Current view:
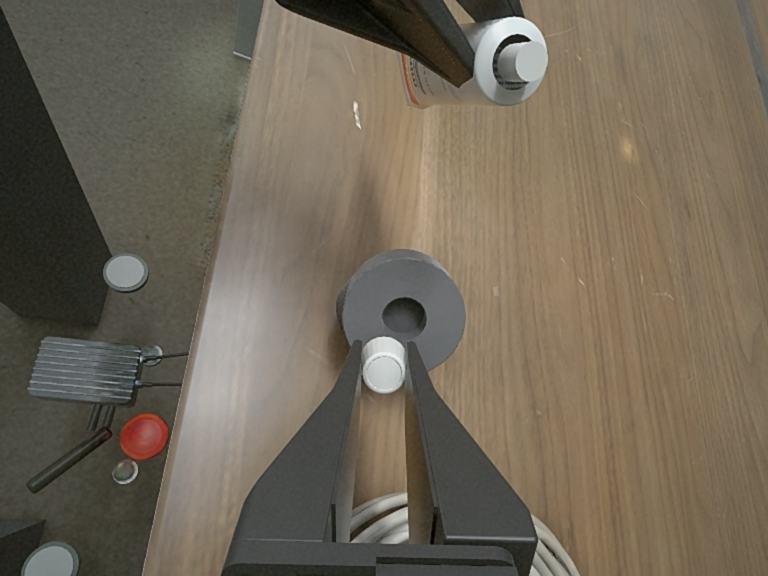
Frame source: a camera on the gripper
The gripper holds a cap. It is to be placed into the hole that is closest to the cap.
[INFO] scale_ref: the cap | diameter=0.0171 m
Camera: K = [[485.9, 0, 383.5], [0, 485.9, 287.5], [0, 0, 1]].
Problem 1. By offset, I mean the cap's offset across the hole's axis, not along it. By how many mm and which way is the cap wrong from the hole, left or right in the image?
9.9 mm left
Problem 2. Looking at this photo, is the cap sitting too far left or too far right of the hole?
It's sitting too far left.
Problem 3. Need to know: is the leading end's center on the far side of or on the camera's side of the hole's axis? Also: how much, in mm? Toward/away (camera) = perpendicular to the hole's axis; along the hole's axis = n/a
Far side, 3.5 mm
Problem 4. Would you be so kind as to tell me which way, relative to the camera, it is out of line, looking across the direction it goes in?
Away from the camera
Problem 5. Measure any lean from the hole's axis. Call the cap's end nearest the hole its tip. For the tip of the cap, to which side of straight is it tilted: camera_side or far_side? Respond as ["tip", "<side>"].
["tip", "far_side"]
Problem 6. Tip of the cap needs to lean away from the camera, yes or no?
No
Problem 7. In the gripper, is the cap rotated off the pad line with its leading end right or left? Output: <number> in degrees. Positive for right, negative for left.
0.1
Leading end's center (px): (383, 358)
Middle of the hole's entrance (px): (404, 319)
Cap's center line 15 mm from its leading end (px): (384, 371)
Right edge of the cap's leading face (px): (406, 356)
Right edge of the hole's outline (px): (426, 316)
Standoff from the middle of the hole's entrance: 35.0 mm
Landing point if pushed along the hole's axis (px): (382, 329)
